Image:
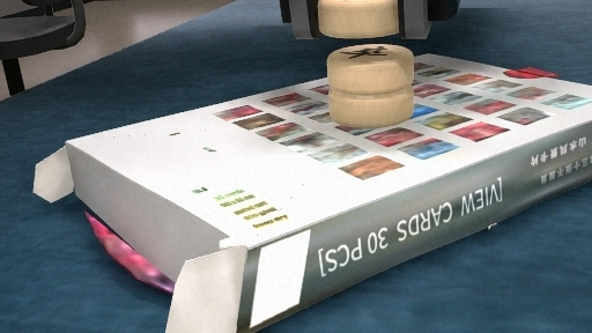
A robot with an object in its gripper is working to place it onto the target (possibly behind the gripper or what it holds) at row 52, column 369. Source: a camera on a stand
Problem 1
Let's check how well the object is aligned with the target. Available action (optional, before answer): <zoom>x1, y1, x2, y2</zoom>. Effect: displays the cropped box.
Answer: <zoom>260, 0, 450, 190</zoom>
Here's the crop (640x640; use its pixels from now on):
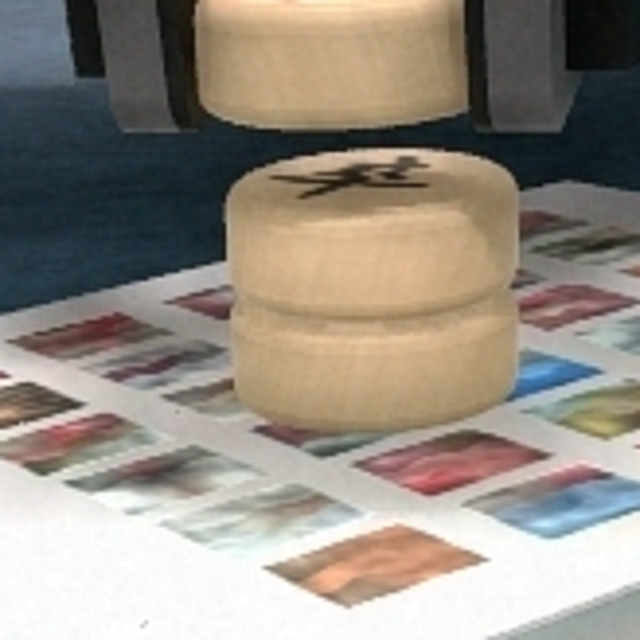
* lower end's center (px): [350, 102]
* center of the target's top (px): [369, 176]
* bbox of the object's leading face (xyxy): [199, 73, 503, 134]
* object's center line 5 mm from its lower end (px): [347, 42]
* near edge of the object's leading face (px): [350, 133]
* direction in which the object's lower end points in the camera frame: [0.07, 0.92, 0.38]

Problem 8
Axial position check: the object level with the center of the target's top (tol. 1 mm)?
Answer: no
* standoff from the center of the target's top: 7.7 mm
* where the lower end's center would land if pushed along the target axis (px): [353, 192]

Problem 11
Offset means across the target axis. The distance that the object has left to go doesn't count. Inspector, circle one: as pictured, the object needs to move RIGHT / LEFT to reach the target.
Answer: Right

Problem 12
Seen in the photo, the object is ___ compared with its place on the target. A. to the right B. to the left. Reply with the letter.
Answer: B

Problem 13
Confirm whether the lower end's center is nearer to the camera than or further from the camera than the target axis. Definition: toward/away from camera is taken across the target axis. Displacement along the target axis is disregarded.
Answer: nearer

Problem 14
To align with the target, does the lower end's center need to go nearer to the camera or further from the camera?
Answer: further
